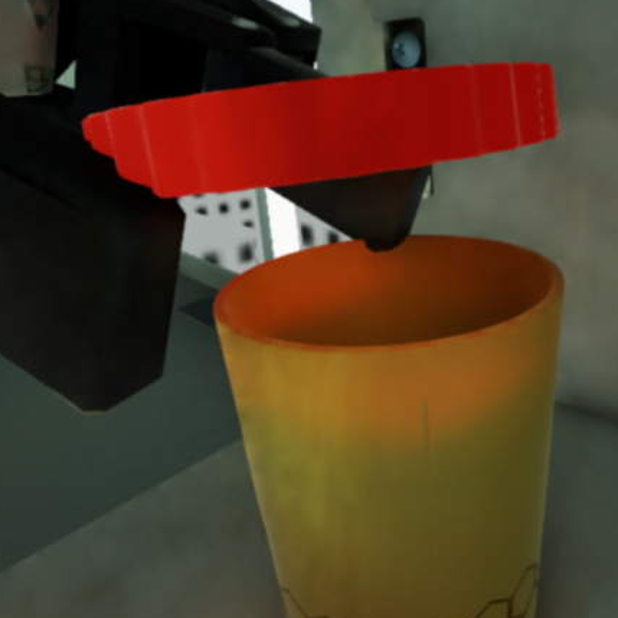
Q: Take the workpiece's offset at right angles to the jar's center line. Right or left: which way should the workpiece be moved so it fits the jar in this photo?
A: right
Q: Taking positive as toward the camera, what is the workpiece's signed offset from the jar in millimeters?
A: +5 mm
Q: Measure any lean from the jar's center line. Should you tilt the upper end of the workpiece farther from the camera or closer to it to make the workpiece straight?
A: closer
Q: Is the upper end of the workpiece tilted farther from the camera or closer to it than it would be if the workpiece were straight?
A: farther
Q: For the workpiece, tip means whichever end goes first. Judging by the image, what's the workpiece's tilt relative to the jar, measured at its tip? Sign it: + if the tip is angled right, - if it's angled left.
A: 4°
